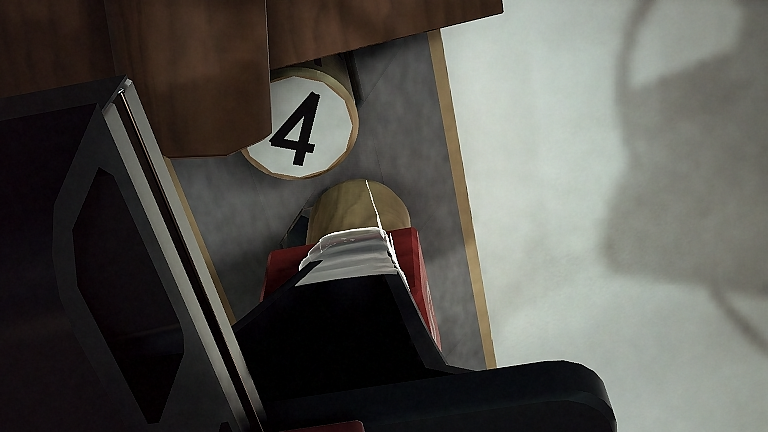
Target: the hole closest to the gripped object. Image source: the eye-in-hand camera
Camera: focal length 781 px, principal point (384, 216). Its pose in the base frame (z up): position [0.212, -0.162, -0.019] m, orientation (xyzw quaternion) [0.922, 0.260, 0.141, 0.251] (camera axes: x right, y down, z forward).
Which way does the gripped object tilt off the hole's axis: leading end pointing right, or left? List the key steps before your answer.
Leading end at (359, 216)
10 mm back along its center line: (359, 239)
If it were straight, that would be at (364, 239)
The difference has a component of 5.2 px left
At about 4.36 px/mm, that's 5.2 / 4.36 = 1.2 mm
Its tail end leans asin(1.2 / 10) = 7° that way, so its leading end points right
Final answer: right

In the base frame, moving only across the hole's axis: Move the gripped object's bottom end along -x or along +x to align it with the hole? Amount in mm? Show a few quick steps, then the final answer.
Move right ≈ -6.3 mm, along [0.76, 0.65, 0.00]
Move farther from the camera ≈ 10.7 mm, along [0.65, -0.76, 0.00]
x: -6.3 × 0.76 + 10.7 × 0.65 = 2.2 mm
Final answer: 2.2 mm +x

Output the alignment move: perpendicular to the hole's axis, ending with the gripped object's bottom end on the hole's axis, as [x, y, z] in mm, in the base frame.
[2.1, -12.2, 0.0]

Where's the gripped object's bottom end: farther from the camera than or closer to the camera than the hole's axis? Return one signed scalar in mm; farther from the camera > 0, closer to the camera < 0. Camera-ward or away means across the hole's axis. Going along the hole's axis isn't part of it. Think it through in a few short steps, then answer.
Leading end at (359, 216), hole at (339, 250)
Gap along the axis ≈ 2.3 mm
Pushed straight in, it lands at (358, 211)
Its miss has a component of 36.0 px closer to the camera
Scale that way ≈ 3.36 px/mm
Offset = 36.0 / 3.36 = 10.7 mm
Final answer: -10.7

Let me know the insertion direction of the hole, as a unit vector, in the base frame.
[0.00, 0.00, -1.00]

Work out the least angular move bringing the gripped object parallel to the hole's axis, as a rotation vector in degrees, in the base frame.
[-4, 6, 0]

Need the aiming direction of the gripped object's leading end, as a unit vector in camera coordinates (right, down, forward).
[-0.01, -0.54, 0.84]
